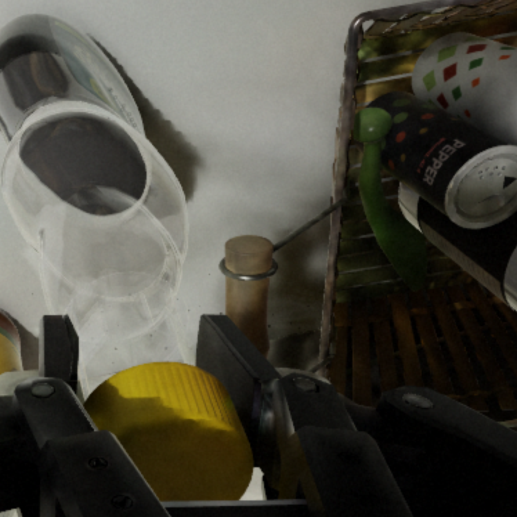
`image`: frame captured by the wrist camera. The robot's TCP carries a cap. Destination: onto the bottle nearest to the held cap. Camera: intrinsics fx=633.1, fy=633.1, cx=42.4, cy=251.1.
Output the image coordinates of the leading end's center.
(154,421)
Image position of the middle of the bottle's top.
(137,374)
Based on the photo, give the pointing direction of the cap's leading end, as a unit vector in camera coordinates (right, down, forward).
[-0.05, -0.49, 0.87]
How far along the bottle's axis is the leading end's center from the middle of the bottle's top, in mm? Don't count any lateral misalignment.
11.2 mm
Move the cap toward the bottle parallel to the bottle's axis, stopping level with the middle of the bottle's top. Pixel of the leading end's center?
(145,387)
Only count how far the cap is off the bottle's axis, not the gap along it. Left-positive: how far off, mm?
-0.8 mm
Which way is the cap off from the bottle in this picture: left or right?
right
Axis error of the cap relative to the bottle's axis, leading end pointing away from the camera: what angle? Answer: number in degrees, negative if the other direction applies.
1
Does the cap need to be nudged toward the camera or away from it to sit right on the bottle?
Toward it
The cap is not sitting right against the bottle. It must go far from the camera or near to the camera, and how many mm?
Near to the camera, by 4.5 mm.
